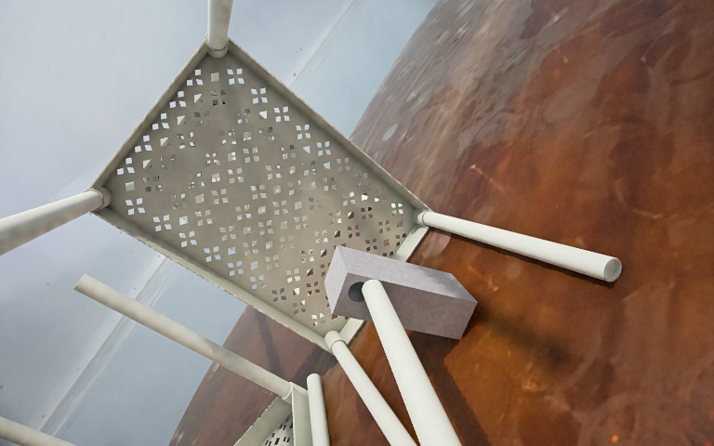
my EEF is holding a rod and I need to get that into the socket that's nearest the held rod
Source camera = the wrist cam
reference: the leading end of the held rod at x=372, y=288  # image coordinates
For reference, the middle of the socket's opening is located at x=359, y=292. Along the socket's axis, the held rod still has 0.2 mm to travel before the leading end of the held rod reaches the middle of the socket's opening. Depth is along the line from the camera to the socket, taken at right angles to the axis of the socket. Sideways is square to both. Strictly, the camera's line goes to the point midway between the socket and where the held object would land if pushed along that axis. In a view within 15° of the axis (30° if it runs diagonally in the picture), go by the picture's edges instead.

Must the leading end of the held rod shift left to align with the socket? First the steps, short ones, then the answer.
Leading end at x=372, y=288, socket at x=359, y=292
Gap along the axis ≈ 0.2 mm
Pushed straight in, it lands at x=372, y=288
Its miss has a component of 13.2 px right
Scale that way ≈ 1.36 px/mm
Offset = 13.2 / 1.36 = 9.7 mm
Answer: Yes
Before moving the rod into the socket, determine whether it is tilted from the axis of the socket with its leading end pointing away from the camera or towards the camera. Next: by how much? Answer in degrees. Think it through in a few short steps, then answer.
If it were straight, the rod would be seen about 31° from end-on
It's seen about 30° from end-on
Its rear end leans 31 - 30 = 1° towards the camera, so its leading end points away from the camera
Answer: Away, 1°
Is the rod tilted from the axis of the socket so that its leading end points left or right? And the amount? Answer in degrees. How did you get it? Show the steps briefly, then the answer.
Leading end at x=372, y=288
50 mm back along its center line: x=388, y=326
If it were straight, that would be at x=390, y=327
The difference has a component of 1.0 px left
At about 1.61 px/mm, that's 1.0 / 1.61 = 0.6 mm
Its rear end leans asin(0.6 / 50) = 1° that way, so its leading end points right
Answer: Right, 1°
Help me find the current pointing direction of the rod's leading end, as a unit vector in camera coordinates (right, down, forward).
[-0.17, -0.32, 0.93]
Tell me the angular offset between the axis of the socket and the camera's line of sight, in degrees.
31°
